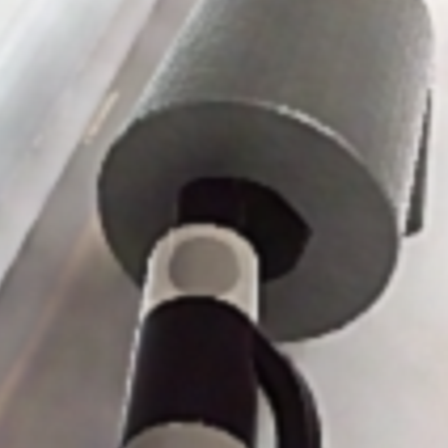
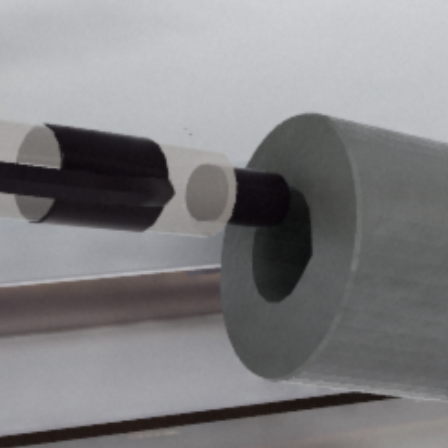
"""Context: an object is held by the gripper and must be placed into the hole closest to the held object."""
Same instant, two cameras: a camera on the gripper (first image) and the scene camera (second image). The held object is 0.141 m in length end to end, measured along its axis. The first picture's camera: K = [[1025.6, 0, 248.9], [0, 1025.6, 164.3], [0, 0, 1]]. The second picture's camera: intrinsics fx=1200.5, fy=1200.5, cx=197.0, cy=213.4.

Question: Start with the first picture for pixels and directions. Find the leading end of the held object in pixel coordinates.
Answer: [209, 201]
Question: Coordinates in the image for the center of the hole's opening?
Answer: [243, 232]
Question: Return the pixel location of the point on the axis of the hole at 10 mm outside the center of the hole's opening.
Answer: [220, 293]
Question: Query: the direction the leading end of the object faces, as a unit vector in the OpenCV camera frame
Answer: [0.03, -0.59, 0.80]
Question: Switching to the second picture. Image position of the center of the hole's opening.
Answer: [281, 245]
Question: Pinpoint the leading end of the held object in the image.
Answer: [273, 200]
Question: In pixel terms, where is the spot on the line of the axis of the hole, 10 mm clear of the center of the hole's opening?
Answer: [210, 232]
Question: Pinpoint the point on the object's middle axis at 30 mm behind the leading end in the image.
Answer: [66, 176]
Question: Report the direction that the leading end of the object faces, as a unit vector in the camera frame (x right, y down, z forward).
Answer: [0.81, 0.08, 0.59]
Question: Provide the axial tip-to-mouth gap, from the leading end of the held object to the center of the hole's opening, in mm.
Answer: 1.3 mm
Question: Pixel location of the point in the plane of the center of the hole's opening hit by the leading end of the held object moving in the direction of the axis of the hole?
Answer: [281, 202]
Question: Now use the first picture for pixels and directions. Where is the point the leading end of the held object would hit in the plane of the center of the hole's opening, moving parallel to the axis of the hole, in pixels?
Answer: [213, 194]
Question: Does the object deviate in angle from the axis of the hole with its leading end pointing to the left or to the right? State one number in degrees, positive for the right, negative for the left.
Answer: -11
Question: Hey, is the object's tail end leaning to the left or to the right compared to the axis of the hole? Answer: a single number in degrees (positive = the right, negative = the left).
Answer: 11
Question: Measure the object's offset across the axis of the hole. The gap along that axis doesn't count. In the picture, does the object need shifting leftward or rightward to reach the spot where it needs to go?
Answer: It needs shifting rightward.
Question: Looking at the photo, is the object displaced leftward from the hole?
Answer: Yes
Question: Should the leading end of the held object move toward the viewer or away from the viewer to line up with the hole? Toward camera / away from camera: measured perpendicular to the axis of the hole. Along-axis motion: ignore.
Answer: Away
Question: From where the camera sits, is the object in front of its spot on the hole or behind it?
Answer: in front
